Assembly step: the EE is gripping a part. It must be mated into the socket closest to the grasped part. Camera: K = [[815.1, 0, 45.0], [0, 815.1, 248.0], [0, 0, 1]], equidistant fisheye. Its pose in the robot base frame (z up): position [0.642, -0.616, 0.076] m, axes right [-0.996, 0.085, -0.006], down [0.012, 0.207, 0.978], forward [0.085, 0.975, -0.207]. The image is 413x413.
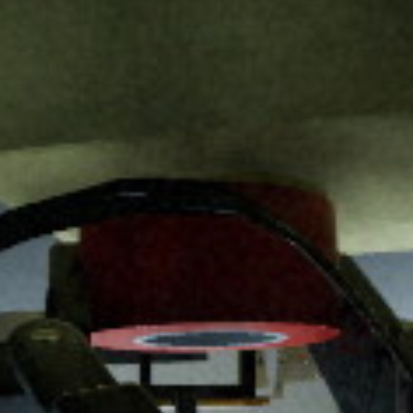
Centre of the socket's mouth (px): (201, 208)
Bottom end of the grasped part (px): (207, 217)
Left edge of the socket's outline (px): (73, 213)
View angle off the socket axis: 75°
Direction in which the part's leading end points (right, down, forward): [0.01, -0.98, 0.21]
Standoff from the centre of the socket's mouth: 2.7 mm
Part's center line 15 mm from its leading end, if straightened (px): (209, 292)
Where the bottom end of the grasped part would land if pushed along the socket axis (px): (206, 204)
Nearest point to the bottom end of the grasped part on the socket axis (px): (201, 221)
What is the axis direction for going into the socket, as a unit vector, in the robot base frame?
[0.00, 0.00, -1.00]
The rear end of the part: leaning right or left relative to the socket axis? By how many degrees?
0°
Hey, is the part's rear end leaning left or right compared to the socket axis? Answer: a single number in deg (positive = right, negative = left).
0
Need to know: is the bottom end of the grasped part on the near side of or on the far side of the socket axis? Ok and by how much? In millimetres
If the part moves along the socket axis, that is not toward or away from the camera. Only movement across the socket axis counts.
Hard to tell from this view: somewhere between 13.0 mm to the near side and 1.0 mm to the near side. A closer look or another angle would help.
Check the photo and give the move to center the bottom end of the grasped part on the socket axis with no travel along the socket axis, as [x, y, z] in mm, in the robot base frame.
[0.8, 3.1, 0.0]
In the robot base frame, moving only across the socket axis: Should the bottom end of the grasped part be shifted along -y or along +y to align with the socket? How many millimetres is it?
Unclear from this view: somewhere between 6.0 mm -y and 6.0 mm +y. I'd look again from closer, or from another side.
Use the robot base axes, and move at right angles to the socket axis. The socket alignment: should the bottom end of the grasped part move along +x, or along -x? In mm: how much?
0.8 mm +x
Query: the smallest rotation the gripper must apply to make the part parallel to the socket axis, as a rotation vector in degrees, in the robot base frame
[0, 0, 0]
